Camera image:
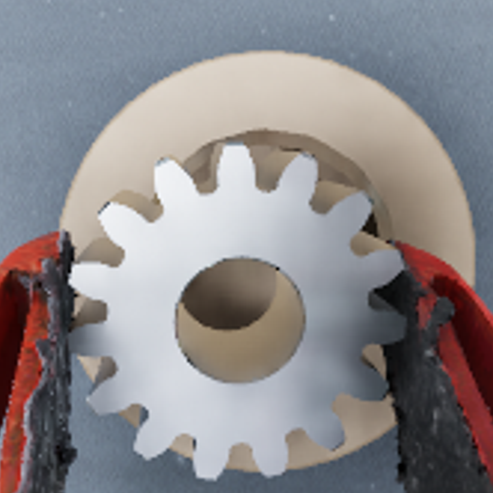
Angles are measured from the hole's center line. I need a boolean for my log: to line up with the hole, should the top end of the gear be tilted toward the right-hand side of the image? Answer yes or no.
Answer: no
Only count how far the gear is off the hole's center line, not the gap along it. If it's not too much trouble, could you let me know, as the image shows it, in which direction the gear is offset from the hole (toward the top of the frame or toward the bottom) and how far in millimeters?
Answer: Toward the bottom of the frame, 3.5 mm
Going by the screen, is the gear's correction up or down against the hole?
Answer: The correction is up on the screen.
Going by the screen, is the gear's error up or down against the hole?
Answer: The error is down on the screen.
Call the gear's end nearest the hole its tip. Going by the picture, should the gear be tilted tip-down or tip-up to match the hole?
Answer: tip-down
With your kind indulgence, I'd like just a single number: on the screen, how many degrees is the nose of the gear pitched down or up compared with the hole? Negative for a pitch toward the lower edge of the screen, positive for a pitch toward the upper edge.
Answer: +10°
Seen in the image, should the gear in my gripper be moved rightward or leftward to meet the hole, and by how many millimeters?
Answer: Rightward, 6.0 mm
